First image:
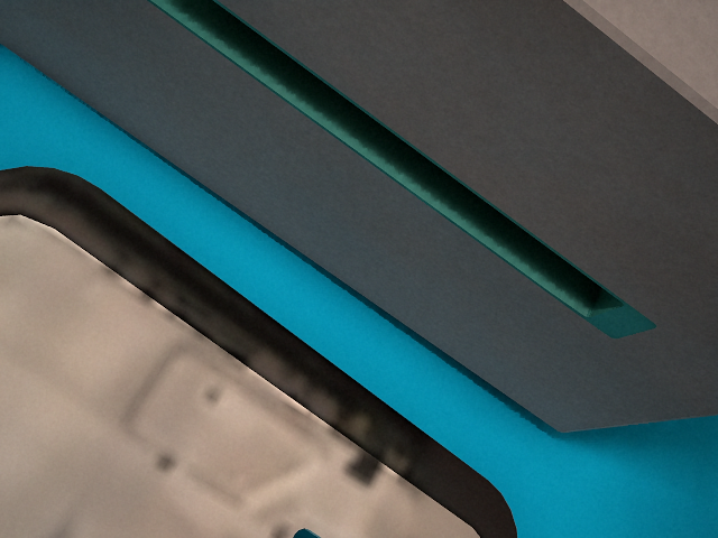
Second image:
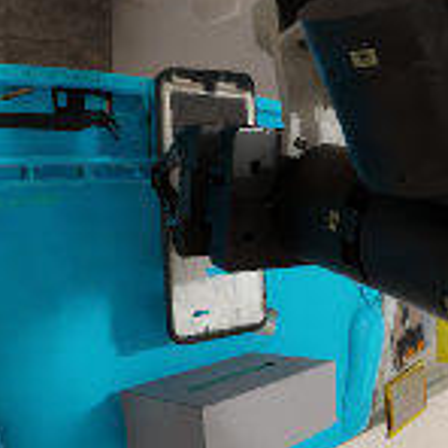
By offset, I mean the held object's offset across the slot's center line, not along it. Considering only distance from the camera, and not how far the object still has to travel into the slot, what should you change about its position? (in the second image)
Move it farther from the camera
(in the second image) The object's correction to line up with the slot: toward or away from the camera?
Away
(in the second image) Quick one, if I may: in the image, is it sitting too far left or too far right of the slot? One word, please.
left
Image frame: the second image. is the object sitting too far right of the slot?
no
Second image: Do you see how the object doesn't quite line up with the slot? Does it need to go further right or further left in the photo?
It needs to go further right.
